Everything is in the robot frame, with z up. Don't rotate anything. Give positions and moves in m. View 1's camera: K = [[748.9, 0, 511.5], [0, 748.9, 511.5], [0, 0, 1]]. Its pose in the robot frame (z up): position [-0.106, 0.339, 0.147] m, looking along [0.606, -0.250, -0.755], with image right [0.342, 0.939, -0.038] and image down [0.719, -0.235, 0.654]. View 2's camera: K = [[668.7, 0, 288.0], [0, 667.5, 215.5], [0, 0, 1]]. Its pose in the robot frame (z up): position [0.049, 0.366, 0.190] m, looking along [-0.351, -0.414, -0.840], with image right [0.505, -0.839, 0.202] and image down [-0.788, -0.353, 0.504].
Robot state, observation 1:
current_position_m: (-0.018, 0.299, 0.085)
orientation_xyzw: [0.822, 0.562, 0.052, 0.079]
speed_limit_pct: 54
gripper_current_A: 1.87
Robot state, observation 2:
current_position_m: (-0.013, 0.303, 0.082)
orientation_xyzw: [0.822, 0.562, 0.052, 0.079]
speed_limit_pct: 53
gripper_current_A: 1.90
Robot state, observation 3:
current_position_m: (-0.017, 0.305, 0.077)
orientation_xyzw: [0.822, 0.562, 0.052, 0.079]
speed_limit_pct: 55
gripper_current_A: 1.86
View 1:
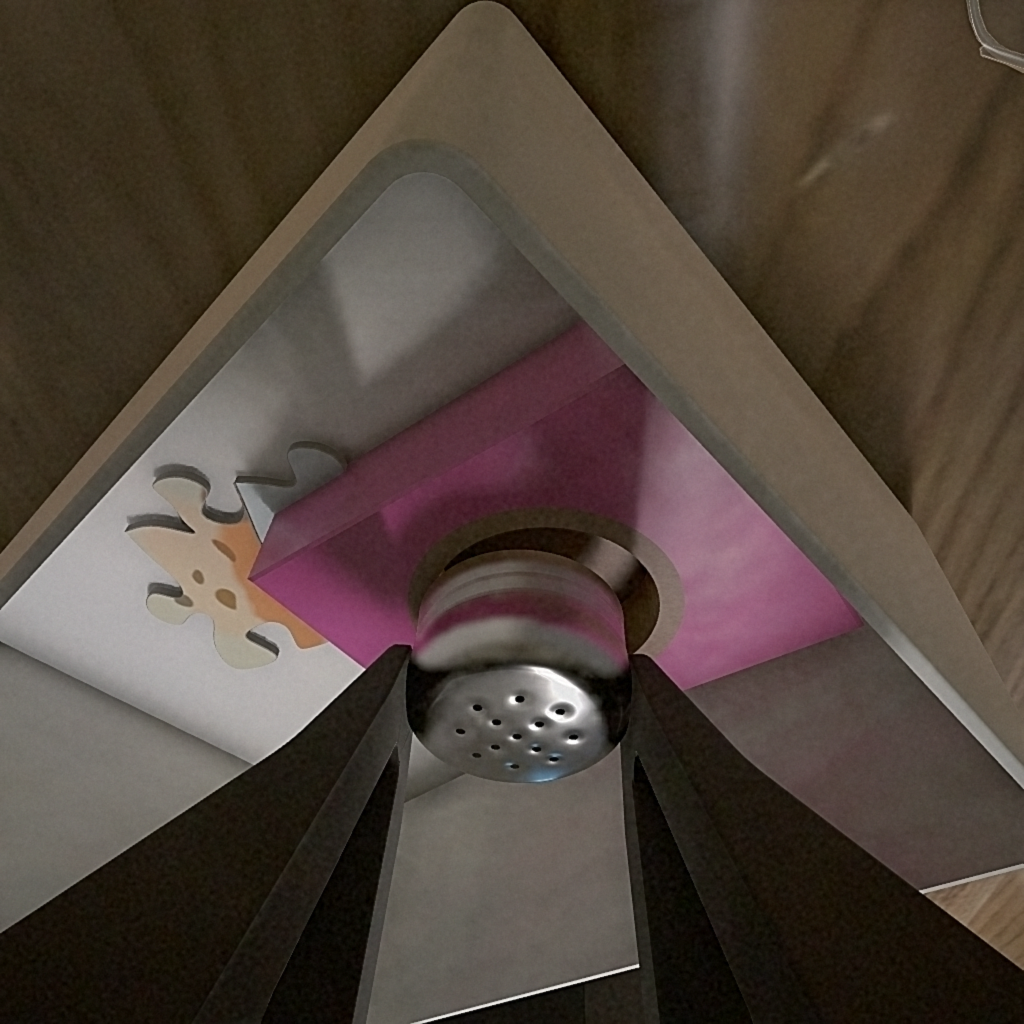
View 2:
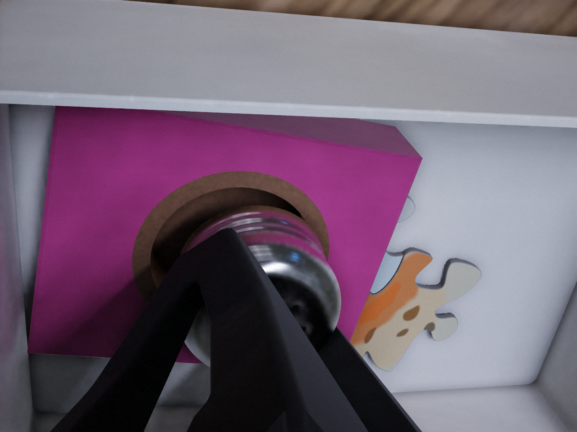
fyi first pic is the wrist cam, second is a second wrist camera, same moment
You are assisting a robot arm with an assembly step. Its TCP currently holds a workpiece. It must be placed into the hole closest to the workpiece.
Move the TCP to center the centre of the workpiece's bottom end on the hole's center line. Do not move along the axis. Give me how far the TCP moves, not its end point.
(0.000, 0.004, 0.000)
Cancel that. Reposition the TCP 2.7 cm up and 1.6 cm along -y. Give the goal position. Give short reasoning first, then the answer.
Now at (-0.017, 0.305, 0.077)
Move by (0.000, -0.016, 0.027)
x: -0.017 + 0.000 = -0.017
y: 0.305 - 0.016 = 0.289
z: 0.077 + 0.027 = 0.104
So: (-0.017, 0.289, 0.104)
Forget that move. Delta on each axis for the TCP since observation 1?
(0.001, 0.006, -0.008)
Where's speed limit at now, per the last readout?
55%
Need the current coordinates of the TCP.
(-0.017, 0.305, 0.077)
